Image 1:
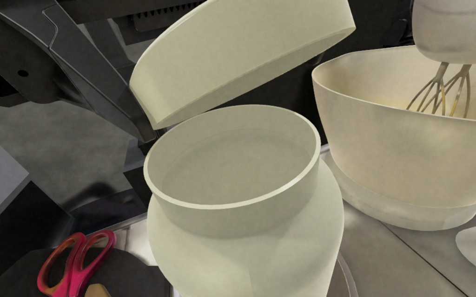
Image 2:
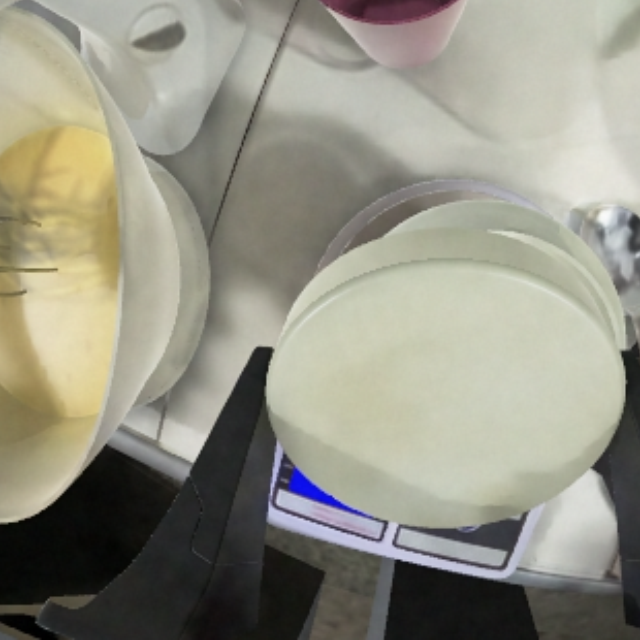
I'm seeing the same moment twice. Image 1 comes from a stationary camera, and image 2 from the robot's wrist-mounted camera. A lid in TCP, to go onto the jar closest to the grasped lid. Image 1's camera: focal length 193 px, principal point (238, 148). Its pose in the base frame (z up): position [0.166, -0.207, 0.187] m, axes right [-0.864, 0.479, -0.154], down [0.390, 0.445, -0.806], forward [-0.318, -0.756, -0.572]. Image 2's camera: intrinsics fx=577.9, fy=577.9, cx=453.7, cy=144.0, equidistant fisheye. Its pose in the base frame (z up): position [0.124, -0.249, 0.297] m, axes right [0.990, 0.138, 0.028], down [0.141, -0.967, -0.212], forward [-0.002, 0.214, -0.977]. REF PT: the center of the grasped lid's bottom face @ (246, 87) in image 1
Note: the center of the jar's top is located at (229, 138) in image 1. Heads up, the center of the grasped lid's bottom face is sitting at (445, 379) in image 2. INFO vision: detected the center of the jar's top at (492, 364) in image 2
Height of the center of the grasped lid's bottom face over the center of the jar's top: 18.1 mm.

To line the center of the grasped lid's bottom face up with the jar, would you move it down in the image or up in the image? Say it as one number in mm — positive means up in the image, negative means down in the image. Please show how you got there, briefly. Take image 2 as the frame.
Leading end at (445, 379), jar at (492, 364)
Gap along the axis ≈ 18.1 mm
Pushed straight on, it lands at (444, 366)
Its miss has a component of 1.4 px down in the image
Scale that way ≈ 3.66 px/mm
Offset = 1.4 / 3.66 = 0.4 mm
=> 0.4
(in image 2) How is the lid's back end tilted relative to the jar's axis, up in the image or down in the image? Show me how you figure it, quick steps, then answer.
Leading end at (445, 379)
10 mm back along its center line: (446, 407)
If it were straight, that would be at (446, 388)
The difference has a component of 20.1 px down in the image
At about 4.37 px/mm, that's 20.1 / 4.37 = 4.6 mm
Its back end leans asin(4.6 / 10) = 27° that way, so its leading end points up in the image
=> down
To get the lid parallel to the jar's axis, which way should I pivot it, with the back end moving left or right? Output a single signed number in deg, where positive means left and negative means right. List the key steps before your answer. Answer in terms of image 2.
Leading end at (445, 379)
10 mm back along its center line: (446, 407)
If it were straight, that would be at (446, 388)
The difference has a component of 0.9 px right
At about 4.63 px/mm, that's 0.9 / 4.63 = 0.2 mm
Its back end leans asin(0.2 / 10) = 1° that way, so its leading end points left
=> 1
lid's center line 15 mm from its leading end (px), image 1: (229, 50)
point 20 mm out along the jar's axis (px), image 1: (219, 93)
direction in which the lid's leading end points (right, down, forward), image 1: [0.42, 0.88, 0.19]
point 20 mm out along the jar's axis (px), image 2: (500, 378)
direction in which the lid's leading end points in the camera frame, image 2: [-0.04, -0.26, 0.96]
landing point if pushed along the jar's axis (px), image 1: (251, 126)
